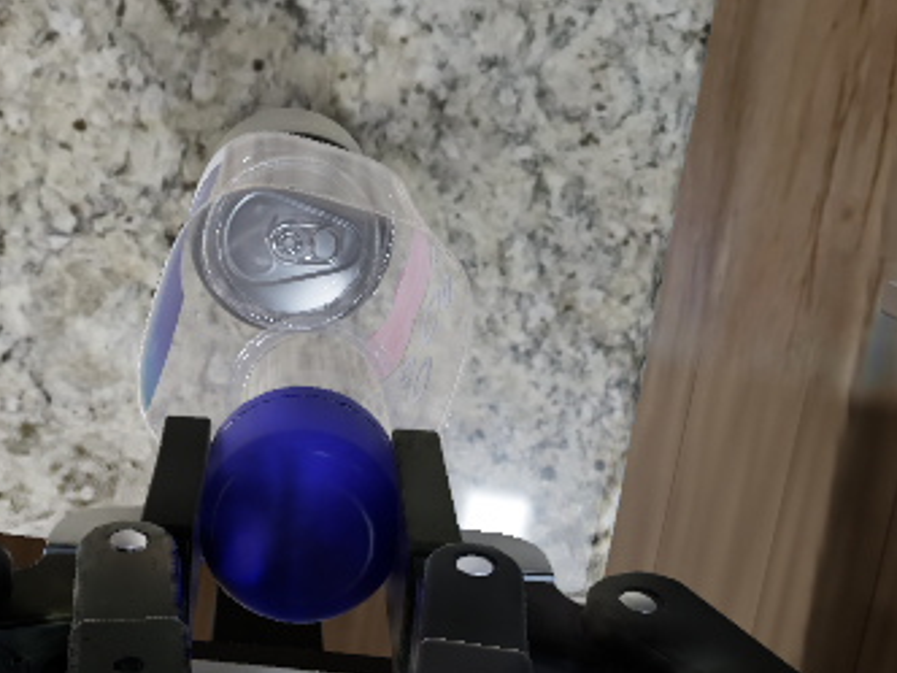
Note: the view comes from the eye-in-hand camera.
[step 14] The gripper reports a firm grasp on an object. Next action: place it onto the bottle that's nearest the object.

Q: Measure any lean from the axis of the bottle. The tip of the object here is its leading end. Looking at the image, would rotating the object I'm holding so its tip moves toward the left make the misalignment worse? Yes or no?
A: No

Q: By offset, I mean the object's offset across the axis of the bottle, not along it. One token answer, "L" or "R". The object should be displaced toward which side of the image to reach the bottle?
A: R

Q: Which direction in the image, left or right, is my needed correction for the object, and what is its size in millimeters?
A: Right, 2.8 mm

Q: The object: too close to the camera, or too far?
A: Too far

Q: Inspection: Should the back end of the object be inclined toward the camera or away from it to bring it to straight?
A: The back end should be inclined 3° toward the camera.

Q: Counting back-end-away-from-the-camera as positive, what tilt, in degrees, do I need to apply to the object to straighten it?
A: -3 degrees

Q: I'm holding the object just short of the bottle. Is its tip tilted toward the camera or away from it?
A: Toward the camera.
